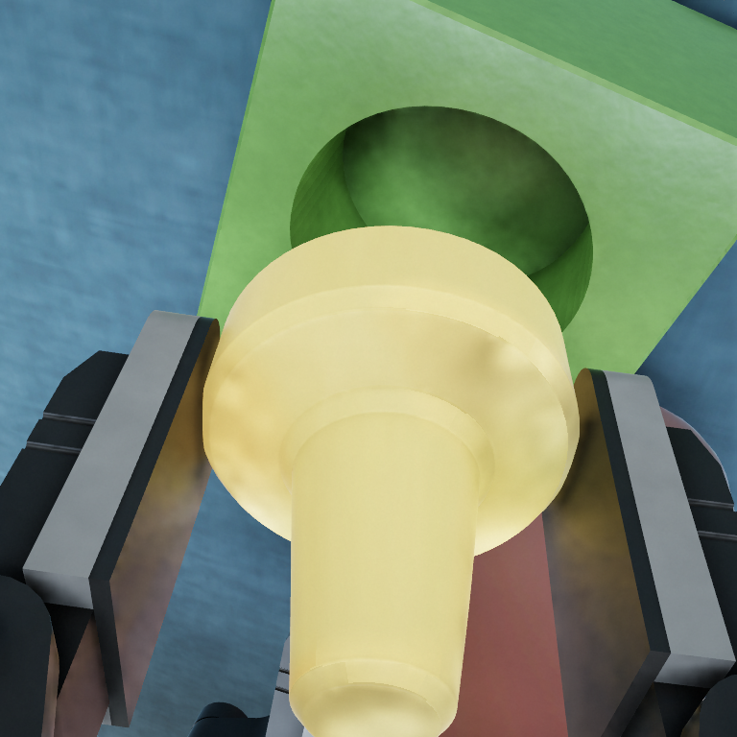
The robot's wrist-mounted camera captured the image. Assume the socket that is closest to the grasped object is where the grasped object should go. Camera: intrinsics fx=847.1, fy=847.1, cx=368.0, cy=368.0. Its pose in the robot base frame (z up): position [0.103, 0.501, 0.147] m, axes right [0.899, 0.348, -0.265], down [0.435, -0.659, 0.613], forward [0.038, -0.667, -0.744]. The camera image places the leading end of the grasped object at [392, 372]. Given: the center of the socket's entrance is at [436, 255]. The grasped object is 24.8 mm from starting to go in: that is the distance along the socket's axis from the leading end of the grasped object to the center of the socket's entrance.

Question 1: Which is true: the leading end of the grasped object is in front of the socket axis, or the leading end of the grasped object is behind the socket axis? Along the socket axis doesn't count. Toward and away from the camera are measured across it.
Behind

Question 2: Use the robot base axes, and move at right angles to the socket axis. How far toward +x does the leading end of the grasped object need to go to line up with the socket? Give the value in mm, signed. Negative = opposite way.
-0.5

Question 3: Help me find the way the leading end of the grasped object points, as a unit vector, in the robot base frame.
[-0.19, -0.06, -0.98]

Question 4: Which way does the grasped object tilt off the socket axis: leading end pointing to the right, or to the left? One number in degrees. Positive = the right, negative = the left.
-11

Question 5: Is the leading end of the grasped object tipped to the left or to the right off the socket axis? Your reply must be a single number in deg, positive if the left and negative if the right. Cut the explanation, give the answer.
11

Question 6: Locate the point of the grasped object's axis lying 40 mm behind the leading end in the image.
[370, 674]

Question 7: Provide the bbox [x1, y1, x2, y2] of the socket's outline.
[290, 106, 592, 376]

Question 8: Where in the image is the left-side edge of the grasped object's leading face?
[223, 329]

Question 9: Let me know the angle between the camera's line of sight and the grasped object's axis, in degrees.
41 degrees

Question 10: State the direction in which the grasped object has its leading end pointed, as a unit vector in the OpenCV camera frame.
[0.07, -0.65, 0.76]

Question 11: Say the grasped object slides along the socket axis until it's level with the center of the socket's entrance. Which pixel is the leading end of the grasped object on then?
[434, 266]

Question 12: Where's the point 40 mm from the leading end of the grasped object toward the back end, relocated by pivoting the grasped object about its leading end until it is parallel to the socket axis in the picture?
[279, 657]

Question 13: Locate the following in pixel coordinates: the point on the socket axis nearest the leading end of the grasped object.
[393, 361]
